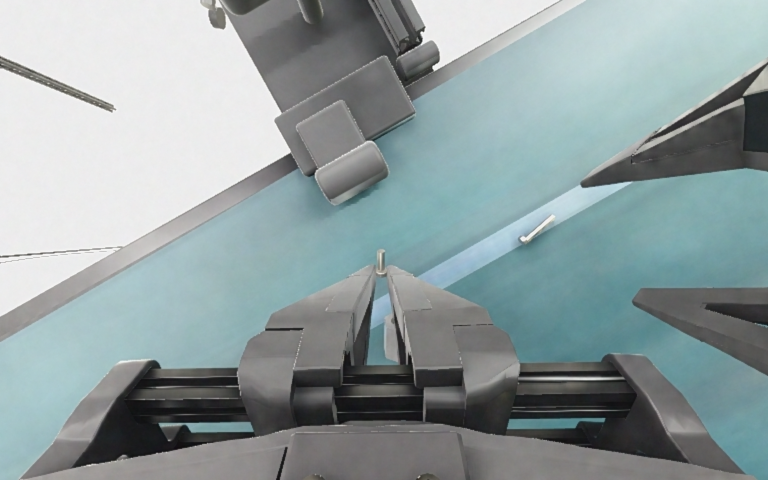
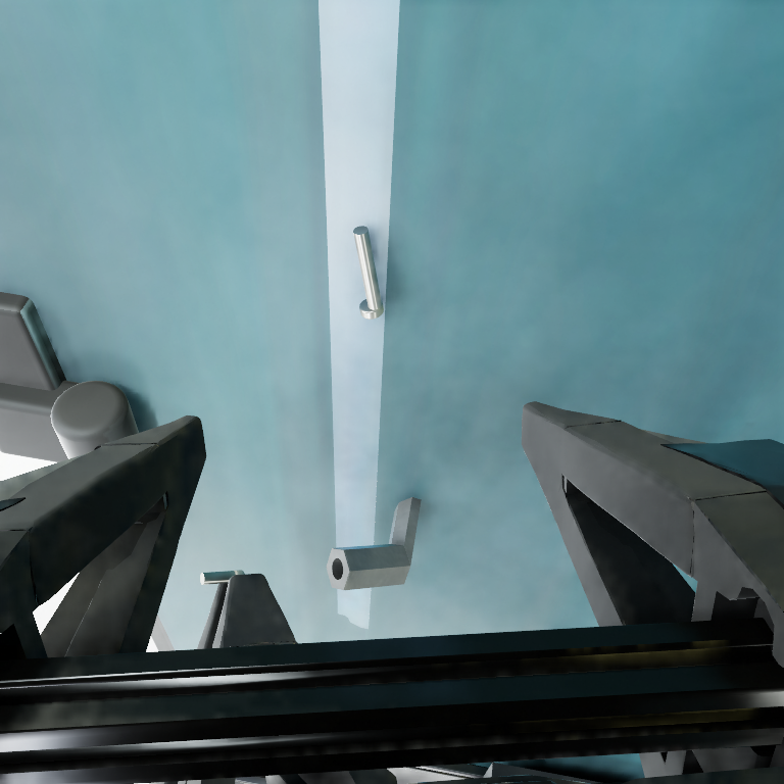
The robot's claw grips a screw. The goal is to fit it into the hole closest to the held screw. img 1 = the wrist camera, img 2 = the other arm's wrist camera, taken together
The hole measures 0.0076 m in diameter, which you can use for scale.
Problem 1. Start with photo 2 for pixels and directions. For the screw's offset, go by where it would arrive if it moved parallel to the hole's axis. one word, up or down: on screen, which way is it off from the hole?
down
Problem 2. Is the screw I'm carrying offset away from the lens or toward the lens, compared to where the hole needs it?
It's offset away from the lens.
